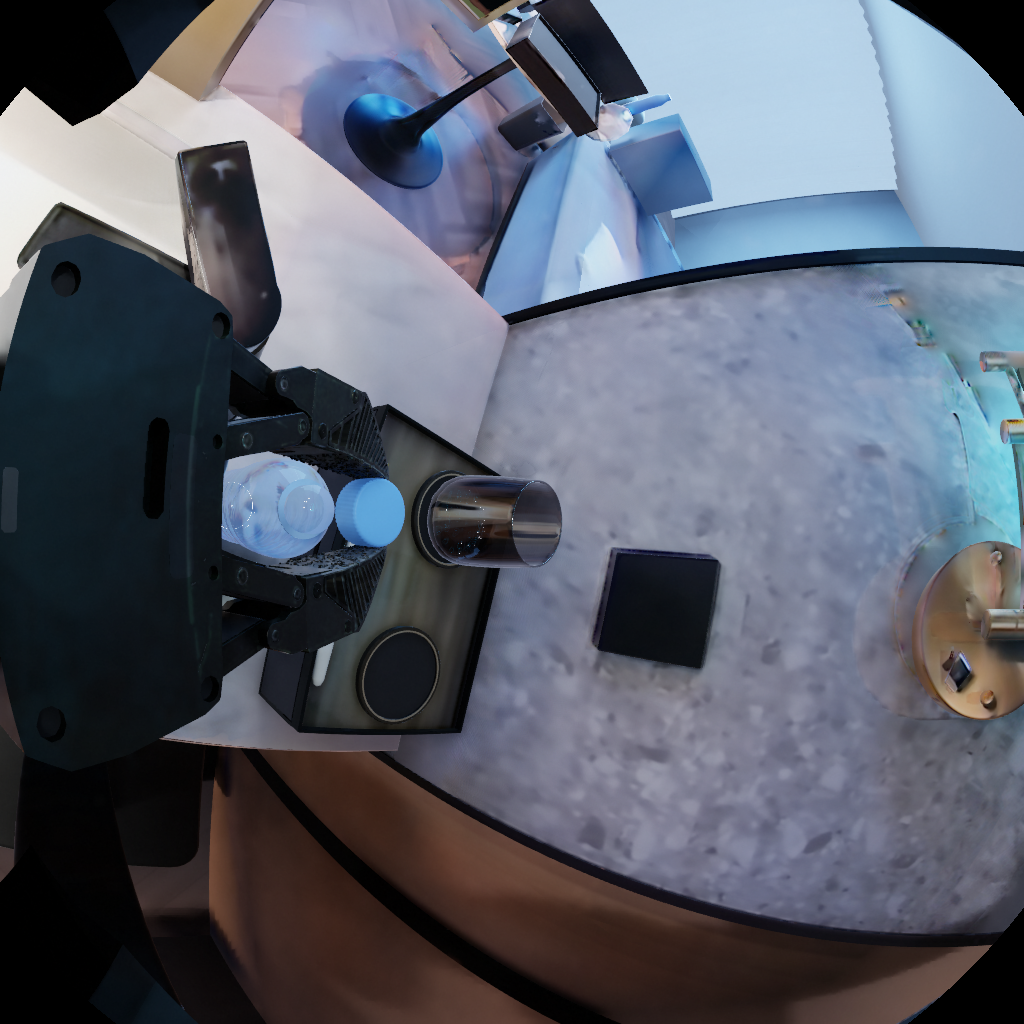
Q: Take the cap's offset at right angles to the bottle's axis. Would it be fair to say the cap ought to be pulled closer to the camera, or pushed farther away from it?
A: pulled
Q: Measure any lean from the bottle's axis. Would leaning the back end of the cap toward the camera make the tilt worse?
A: No
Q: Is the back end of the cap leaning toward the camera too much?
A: No
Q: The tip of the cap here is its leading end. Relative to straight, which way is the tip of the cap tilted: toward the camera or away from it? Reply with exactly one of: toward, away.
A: toward
